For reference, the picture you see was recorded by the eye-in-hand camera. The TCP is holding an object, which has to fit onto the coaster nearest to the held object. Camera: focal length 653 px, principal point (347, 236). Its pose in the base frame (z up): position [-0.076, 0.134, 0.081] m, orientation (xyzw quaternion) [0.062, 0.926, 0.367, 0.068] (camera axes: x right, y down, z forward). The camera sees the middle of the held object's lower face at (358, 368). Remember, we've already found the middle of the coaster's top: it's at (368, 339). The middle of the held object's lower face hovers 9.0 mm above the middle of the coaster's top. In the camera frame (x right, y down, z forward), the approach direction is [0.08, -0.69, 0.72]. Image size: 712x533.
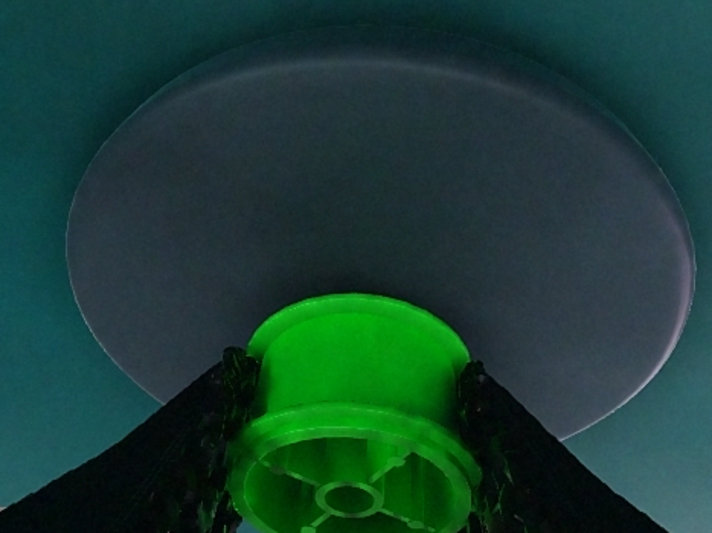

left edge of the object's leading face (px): (247, 359)
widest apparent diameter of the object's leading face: 224 px
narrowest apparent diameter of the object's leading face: 147 px
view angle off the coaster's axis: 53°
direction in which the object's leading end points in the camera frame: [0.06, -0.62, 0.78]
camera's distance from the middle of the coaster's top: 11.1 cm
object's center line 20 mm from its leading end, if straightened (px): (347, 495)
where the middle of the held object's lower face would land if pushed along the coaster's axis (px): (361, 321)

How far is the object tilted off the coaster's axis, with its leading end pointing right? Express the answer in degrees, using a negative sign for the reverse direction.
-1

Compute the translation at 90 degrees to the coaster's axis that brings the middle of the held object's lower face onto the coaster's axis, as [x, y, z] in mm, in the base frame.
[-0.4, 4.7, 0.0]

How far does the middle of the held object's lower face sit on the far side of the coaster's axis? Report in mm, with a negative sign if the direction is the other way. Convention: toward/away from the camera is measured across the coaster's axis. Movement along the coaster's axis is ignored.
-4.5

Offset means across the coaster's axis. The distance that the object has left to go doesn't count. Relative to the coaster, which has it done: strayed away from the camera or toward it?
toward

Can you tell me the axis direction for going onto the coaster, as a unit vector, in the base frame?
[0.00, 0.00, -1.00]

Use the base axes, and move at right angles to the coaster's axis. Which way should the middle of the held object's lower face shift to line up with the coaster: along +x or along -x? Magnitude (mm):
-x, 0.4 mm

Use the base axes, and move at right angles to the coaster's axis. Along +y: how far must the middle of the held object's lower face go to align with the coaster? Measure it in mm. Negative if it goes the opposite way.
4.7

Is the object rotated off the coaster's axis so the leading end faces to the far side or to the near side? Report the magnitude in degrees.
far side, 5°

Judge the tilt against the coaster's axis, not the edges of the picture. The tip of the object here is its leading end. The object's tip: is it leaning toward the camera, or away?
away
